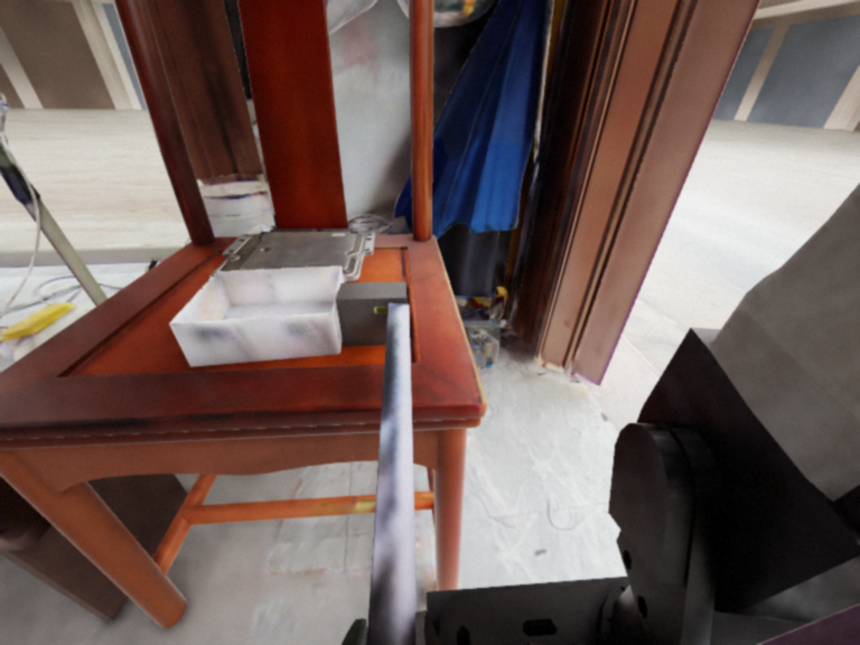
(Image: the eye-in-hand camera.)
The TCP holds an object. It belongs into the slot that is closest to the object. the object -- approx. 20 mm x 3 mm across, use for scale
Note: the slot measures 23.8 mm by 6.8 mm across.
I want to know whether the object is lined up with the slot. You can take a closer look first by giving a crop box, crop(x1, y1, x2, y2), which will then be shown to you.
crop(350, 270, 470, 390)
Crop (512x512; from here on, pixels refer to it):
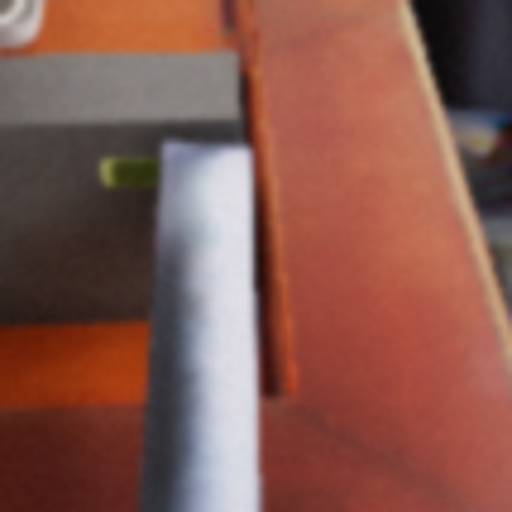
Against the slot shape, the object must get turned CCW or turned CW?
CCW
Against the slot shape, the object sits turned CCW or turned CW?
CW
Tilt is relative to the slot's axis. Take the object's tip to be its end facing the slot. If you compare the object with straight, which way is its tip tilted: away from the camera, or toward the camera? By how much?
Toward the camera, 2 degrees
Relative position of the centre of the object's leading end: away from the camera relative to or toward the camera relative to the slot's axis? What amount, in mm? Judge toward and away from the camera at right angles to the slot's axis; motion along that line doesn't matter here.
Toward, 8.4 mm
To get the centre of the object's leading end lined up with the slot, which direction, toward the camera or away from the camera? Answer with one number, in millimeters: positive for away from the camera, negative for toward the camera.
8.4
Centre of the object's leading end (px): (205, 150)
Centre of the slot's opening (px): (159, 171)
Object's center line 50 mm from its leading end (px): (203, 288)
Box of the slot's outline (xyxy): [106, 157, 212, 185]
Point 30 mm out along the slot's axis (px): (154, 246)
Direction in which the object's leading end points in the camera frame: [-0.06, -0.59, 0.81]
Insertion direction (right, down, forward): [-0.06, -0.56, 0.83]
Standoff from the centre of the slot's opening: 3.3 mm
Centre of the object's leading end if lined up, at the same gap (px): (159, 179)
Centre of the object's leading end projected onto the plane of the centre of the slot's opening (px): (206, 142)
